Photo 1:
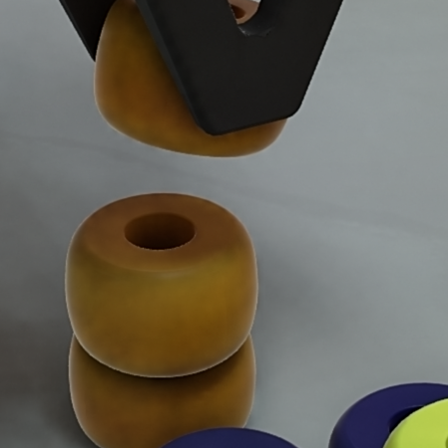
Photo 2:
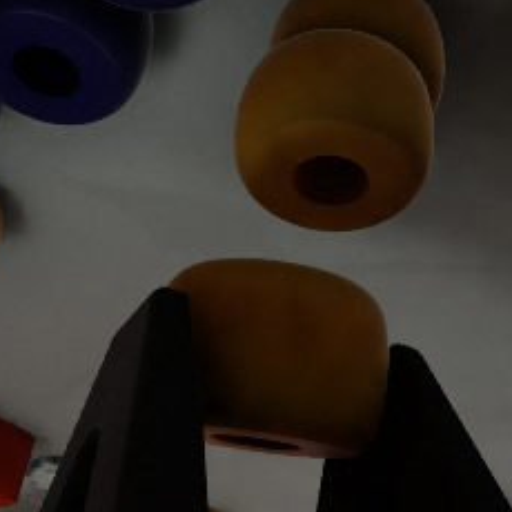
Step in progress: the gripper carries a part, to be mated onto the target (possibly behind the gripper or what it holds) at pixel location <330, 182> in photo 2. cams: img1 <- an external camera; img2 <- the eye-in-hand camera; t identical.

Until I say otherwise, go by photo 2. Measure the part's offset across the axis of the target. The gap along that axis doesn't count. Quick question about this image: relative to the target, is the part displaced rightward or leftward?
It's displaced leftward.
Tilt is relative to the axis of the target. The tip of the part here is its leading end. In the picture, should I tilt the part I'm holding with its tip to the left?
Yes
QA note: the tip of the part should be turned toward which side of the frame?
Left
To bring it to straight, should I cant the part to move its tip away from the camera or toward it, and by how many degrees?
Tip away from the camera, 17°
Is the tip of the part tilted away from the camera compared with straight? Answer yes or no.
no
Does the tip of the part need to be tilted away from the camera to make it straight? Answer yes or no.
yes
